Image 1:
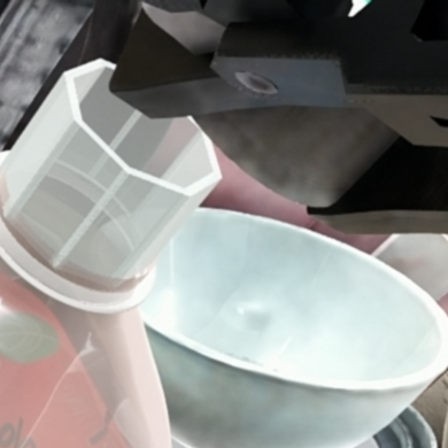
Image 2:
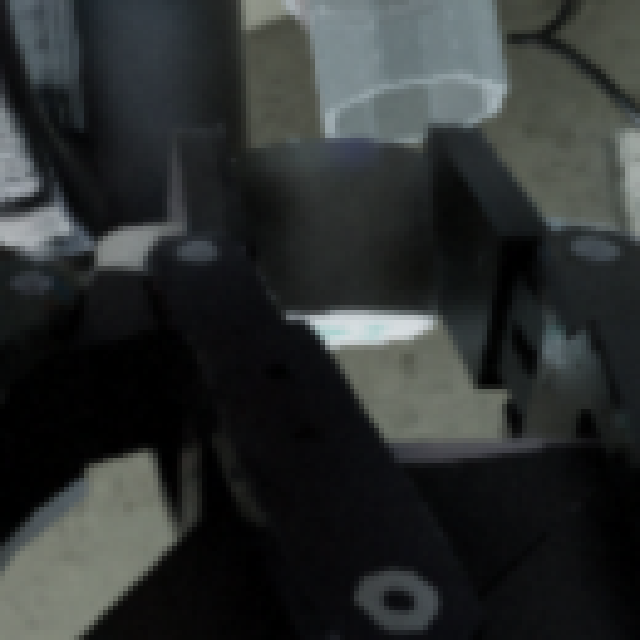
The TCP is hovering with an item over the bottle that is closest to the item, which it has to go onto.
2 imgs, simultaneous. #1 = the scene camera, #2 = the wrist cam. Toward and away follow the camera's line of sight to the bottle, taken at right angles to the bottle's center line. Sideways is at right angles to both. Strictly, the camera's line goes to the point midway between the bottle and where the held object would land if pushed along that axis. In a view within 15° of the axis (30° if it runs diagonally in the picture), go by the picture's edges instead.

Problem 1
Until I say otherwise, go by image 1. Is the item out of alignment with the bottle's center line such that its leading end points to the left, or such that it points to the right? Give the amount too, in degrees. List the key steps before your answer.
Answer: Leading end at (254, 123)
10 mm back along its center line: (301, 73)
If it were straight, that would be at (298, 72)
The difference has a component of 3.7 px to the right
At about 7.16 px/mm, that's 3.7 / 7.16 = 0.5 mm
Its back end leans asin(0.5 / 10) = 3° that way, so its leading end points to the left
Final answer: left, 3 degrees
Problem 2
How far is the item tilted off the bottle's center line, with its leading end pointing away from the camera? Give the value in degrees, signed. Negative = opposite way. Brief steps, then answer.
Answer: If it were straight, the item would be seen about 65° from end-on
It's seen about 69° from end-on
Its back end leans 69 - 65 = 4° further from the camera, so its leading end points nearer to the camera
Final answer: -4
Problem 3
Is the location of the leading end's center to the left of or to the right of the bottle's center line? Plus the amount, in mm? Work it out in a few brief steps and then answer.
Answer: Leading end at (254, 123), bottle at (144, 124)
Gap along the axis ≈ 7.0 mm
Pushed straight on, it lands at (226, 157)
Its miss has a component of 84.2 px to the right
Scale that way ≈ 6.91 px/mm
Offset = 84.2 / 6.91 = 12.2 mm
Final answer: right, 12.2 mm
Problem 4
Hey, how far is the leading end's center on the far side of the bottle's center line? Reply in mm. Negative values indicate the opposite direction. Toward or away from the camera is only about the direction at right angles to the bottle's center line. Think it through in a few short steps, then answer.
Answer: Image 1: leading end at (254, 123), bottle at (144, 124)
Image 2: leading end at (316, 172), bottle at (412, 113)
Let g be the gap along the axis, d the offset away from image 1's camera, and s the offset to the right in image 1
s ≈ 12.2 mm
In image 1 it looks 9.8 mm out along the axis: 0.89 g + 0.46 d - 0.02 s = 9.8
In image 2 it looks -14.5 mm across the axis (right is positive): -0.65 d - 0.76 s = -14.5
Solving: g = 7.1 mm, d = 8.0 mm
Final answer: 8.0
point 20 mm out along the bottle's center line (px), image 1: (227, 17)
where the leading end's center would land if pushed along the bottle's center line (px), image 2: (311, 127)
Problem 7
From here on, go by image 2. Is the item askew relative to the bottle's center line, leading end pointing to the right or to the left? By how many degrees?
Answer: right, 4 degrees
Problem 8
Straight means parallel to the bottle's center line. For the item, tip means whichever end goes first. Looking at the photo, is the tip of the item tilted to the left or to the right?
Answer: To the right.
